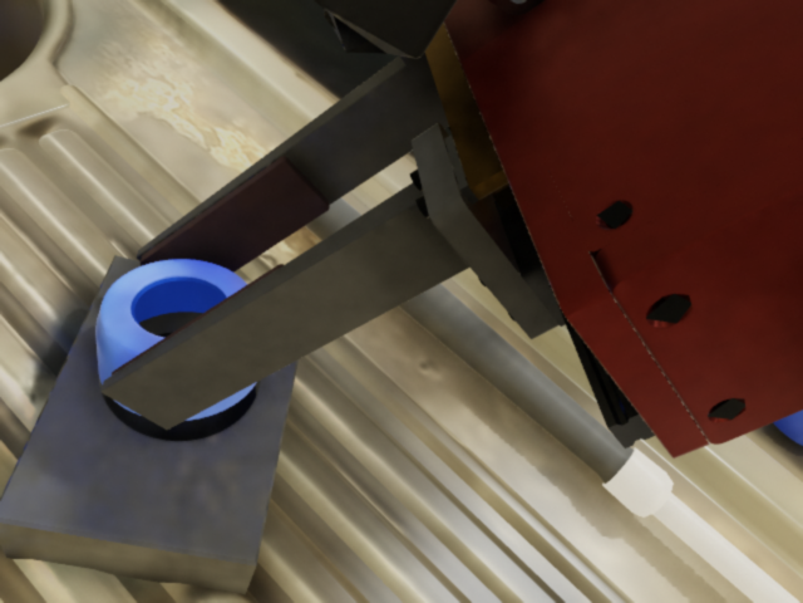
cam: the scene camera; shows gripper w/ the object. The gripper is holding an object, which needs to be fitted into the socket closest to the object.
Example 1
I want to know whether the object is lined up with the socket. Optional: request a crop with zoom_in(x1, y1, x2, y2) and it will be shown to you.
zoom_in(50, 200, 390, 540)
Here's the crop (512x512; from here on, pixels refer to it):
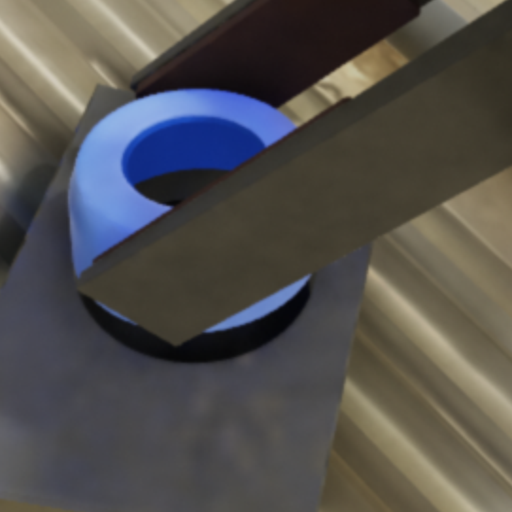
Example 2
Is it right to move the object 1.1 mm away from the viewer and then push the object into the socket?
No. Swing the object's tail end 5° to the right and 11° toward the viewer, pivoting on its lower end. Then make that move, and slide it straight in.
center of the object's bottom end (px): x=200, y=241
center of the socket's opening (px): x=200, y=256
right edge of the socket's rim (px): x=317, y=262
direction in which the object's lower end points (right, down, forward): [-0.18, 0.74, 0.65]
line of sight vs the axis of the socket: 32°
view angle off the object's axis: 43°
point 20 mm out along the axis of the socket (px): x=204, y=198
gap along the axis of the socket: 7.3 mm
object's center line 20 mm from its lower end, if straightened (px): x=205, y=179
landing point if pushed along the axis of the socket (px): x=198, y=261
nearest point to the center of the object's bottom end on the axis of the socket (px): x=201, y=236
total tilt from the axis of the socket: 12°
